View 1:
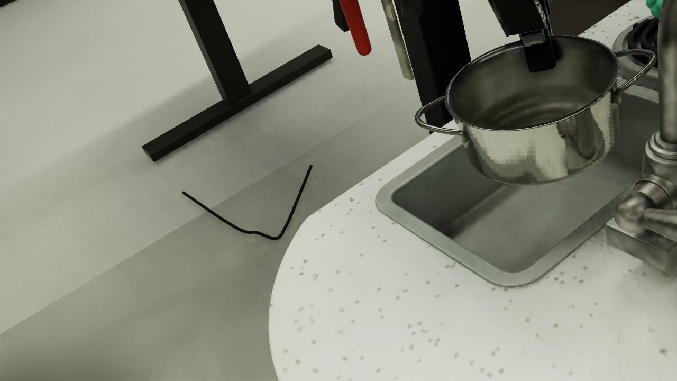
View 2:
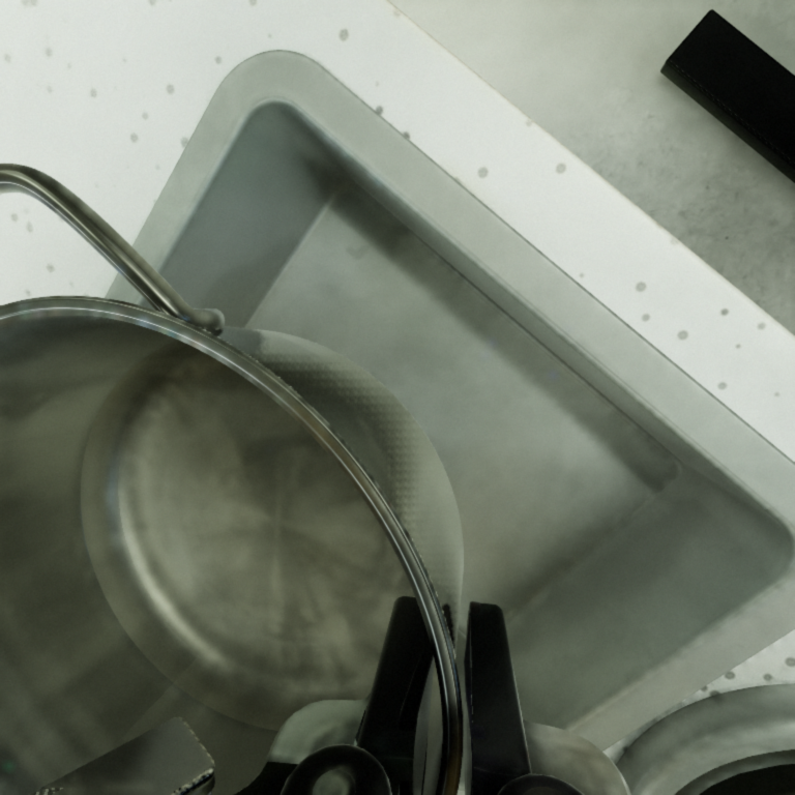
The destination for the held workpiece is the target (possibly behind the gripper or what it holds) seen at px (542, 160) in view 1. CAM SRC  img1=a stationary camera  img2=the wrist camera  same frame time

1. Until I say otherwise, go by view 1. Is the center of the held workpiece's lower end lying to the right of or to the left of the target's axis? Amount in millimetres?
right, 2 mm
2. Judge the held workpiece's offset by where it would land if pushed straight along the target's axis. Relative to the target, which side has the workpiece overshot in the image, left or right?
Right
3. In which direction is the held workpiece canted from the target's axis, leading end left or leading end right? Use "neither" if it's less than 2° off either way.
neither
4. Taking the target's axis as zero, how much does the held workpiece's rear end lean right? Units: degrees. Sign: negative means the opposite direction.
-1.6
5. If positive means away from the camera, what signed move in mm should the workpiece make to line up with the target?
+22 mm
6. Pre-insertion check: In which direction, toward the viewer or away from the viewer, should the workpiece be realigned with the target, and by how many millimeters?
Away from the viewer, 22 mm
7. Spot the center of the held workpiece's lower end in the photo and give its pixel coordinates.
x=542, y=144
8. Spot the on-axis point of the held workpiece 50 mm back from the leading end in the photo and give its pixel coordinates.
x=531, y=92
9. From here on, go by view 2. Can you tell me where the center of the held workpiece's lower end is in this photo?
x=277, y=519
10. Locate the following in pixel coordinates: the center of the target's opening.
x=372, y=474
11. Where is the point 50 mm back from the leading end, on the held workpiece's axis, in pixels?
x=153, y=620
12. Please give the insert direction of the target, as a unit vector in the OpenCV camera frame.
[0.25, -0.18, 0.95]
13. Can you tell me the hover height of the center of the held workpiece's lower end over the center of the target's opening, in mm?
32 mm
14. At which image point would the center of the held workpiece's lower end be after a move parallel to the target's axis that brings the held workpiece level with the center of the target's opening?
x=319, y=483
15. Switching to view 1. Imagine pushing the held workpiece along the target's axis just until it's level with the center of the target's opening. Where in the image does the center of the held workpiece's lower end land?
x=547, y=175
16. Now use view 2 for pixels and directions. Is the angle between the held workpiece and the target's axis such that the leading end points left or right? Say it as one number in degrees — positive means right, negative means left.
0.4
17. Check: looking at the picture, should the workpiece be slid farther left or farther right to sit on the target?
Farther right
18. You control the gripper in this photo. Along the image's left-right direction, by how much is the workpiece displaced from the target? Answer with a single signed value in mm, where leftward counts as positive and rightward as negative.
+21 mm
